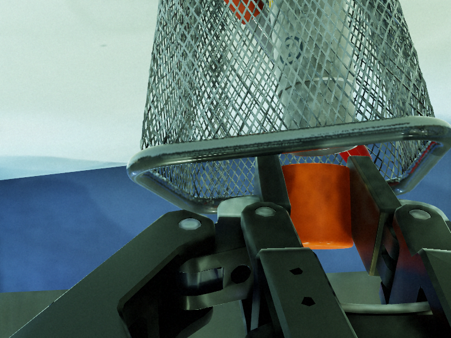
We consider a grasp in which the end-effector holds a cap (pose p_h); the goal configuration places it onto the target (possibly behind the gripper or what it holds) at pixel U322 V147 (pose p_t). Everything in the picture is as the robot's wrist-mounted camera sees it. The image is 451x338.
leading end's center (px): (309, 171)
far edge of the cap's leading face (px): (311, 178)
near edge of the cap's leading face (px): (307, 162)
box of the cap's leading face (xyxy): [268, 162, 351, 178]
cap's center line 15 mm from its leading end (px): (310, 216)
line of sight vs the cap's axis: 79 degrees
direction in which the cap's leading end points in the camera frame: [0.01, -0.98, 0.20]

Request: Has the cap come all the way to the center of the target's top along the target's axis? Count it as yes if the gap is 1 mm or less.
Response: no
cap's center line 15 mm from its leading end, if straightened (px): (314, 215)
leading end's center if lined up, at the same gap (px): (324, 168)
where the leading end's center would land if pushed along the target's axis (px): (307, 150)

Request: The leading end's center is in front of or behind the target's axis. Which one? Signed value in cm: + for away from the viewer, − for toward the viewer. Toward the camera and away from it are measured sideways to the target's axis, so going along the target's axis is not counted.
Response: 0.19

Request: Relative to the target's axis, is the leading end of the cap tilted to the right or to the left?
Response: right
